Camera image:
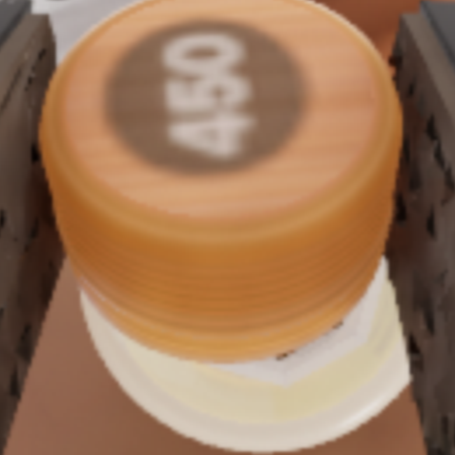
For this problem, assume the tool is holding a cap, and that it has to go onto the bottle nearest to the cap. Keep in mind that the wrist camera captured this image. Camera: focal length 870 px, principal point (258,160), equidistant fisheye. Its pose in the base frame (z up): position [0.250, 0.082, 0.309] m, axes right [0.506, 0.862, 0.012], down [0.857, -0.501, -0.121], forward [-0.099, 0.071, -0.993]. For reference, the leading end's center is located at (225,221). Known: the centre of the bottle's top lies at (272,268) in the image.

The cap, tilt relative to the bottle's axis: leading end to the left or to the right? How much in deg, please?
0 deg
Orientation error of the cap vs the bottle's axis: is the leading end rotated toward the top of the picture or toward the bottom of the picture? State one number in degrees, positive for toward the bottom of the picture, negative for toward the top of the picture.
+32
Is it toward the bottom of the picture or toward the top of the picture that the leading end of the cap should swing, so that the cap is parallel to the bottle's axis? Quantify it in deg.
Up, 32 deg
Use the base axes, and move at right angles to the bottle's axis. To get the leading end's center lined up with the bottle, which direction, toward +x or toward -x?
+x
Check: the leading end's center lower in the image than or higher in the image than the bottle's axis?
Higher
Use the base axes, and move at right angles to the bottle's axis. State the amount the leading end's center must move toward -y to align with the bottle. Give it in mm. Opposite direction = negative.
-2
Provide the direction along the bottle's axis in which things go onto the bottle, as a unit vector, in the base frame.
[0.00, 0.00, -1.00]
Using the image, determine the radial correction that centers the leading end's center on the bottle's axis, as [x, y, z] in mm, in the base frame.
[6.6, 1.9, 0.0]
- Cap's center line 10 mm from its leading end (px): (222,158)
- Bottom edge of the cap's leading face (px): (222,366)
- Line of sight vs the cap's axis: 35 deg
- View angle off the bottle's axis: 2 deg
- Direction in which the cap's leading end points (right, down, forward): [0.00, 0.63, 0.78]
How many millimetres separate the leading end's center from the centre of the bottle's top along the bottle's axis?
Unclear from nearly end-on: probably 8 to 19 mm. A side view would settle it.
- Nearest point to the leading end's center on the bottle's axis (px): (275,268)
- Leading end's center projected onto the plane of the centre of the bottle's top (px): (227,226)
